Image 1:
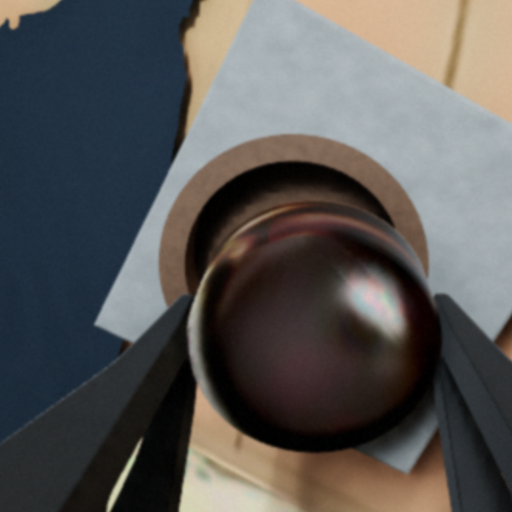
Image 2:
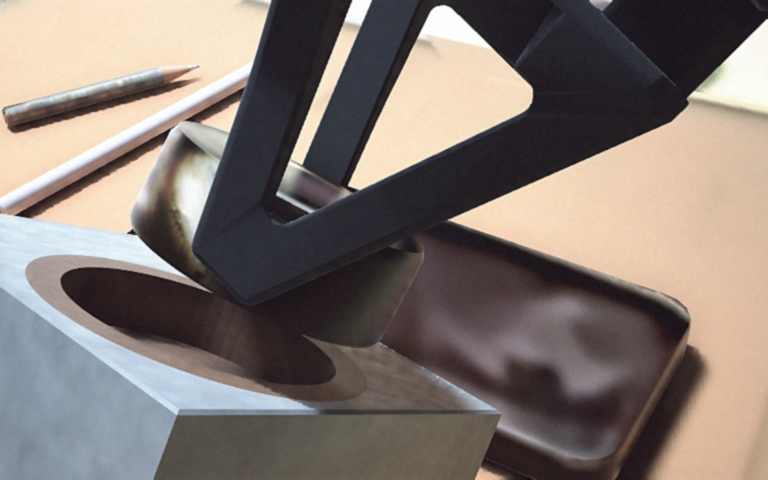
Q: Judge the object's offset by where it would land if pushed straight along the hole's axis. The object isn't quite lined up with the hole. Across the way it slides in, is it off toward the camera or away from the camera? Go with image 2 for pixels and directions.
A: away
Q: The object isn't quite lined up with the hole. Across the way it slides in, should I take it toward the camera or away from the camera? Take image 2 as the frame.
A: toward
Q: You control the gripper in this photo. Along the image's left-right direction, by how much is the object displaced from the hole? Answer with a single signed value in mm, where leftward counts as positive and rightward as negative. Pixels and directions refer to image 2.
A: -7 mm
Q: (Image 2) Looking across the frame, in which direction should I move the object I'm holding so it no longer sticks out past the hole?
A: To the left.
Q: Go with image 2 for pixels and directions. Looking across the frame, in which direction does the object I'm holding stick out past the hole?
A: To the right.
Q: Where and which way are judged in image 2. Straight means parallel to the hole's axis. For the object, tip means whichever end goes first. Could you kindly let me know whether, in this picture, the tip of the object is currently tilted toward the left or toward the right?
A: The tip is tilted toward the left.
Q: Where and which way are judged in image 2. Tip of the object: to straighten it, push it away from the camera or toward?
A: Toward
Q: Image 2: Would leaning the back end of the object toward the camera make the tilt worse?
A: Yes
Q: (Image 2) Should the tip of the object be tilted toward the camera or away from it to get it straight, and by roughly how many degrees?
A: Toward the camera, 2°
